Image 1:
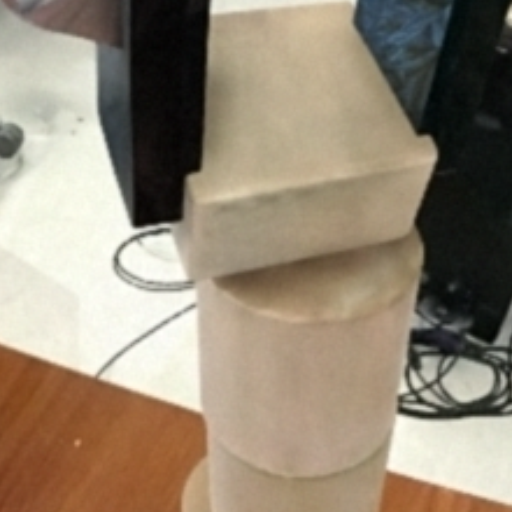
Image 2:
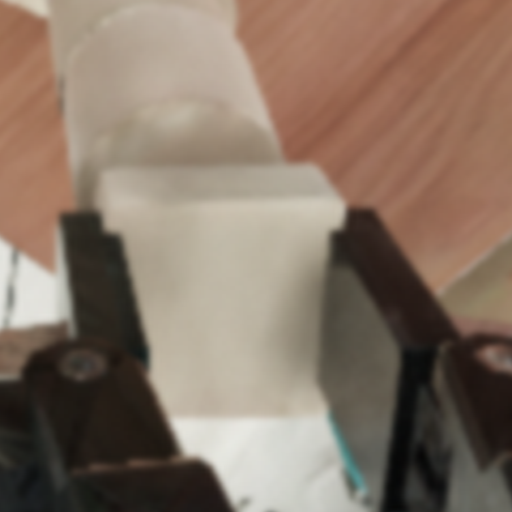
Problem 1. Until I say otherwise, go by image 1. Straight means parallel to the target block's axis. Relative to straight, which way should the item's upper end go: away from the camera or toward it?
Its upper end should go away from the camera.

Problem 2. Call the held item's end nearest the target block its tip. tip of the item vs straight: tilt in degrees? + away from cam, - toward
+11°

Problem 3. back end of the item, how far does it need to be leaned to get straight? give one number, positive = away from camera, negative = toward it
+11°

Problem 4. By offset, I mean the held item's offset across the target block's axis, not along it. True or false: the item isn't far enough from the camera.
False

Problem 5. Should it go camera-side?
Yes.

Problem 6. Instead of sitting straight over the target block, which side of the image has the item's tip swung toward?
Left

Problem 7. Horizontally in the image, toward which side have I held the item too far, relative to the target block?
The left.

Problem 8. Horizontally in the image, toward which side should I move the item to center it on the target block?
The right.

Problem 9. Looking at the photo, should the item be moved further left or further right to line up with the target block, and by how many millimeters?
Further right, 5.9 mm
